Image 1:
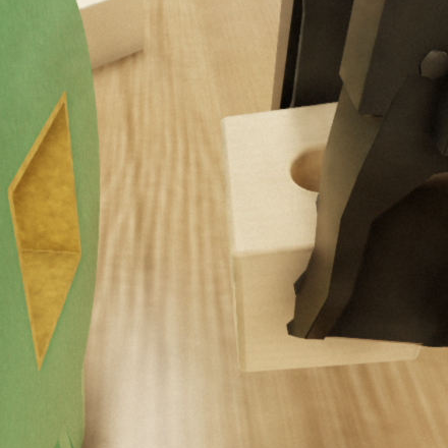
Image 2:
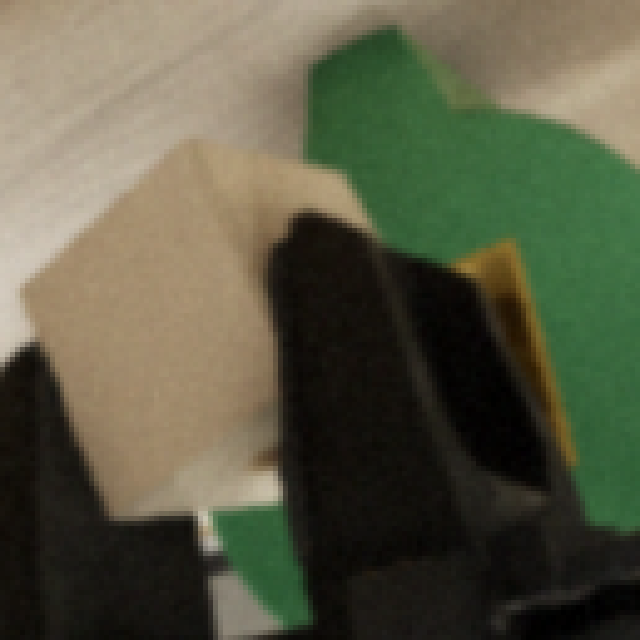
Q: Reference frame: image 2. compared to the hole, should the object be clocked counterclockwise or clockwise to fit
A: clockwise
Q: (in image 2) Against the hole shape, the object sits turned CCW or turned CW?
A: CCW
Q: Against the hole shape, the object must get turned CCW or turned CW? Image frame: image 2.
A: CW
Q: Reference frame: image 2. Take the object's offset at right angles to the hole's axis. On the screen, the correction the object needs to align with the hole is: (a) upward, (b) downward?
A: (b) downward
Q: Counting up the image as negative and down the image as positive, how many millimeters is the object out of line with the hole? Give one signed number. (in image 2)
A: -1.7 mm
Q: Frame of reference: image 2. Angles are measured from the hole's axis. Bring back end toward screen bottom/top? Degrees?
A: Toward screen top, 9.2°
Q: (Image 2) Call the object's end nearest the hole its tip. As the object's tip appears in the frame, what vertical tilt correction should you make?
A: Tip tilted down
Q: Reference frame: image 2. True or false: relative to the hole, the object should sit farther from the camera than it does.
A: False
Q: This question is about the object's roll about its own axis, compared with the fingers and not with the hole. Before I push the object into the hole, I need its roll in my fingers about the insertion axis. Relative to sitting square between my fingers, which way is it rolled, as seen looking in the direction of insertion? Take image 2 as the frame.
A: Counterclockwise
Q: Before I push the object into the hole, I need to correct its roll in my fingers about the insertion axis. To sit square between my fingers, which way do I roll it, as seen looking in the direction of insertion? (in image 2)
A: Clockwise
